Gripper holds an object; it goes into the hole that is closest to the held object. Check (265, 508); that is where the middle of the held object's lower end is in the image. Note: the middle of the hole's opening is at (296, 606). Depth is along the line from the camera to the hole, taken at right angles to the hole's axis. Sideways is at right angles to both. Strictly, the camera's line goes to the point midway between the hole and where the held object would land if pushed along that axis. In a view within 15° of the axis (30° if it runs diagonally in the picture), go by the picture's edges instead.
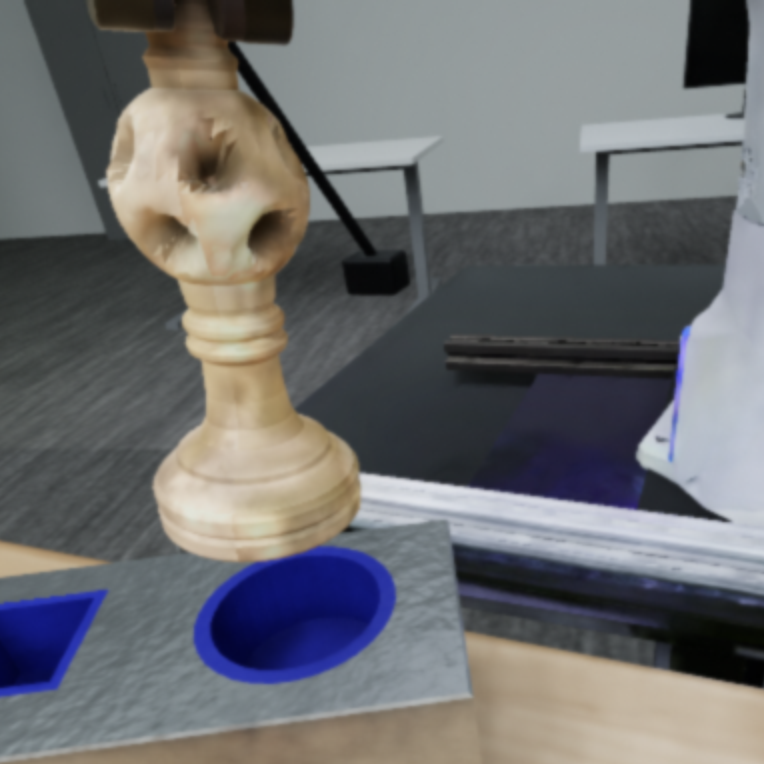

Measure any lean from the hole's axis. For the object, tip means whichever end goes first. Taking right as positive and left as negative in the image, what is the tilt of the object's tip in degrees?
-7°

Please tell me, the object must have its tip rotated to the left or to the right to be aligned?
To the right.

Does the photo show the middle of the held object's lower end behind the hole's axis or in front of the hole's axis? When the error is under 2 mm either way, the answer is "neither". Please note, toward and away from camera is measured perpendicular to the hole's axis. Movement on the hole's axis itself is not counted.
In front

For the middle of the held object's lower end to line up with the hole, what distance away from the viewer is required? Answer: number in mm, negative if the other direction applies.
5.5
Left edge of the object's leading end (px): (162, 526)
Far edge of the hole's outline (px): (282, 560)
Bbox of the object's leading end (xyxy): [162, 462, 361, 565]
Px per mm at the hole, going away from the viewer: 3.6
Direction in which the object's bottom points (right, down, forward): [-0.02, 0.84, 0.54]
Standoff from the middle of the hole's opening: 23.9 mm
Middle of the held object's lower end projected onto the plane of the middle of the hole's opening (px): (301, 626)
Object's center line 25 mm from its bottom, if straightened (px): (216, 345)
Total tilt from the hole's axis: 7°
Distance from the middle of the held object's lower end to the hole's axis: 5.5 mm
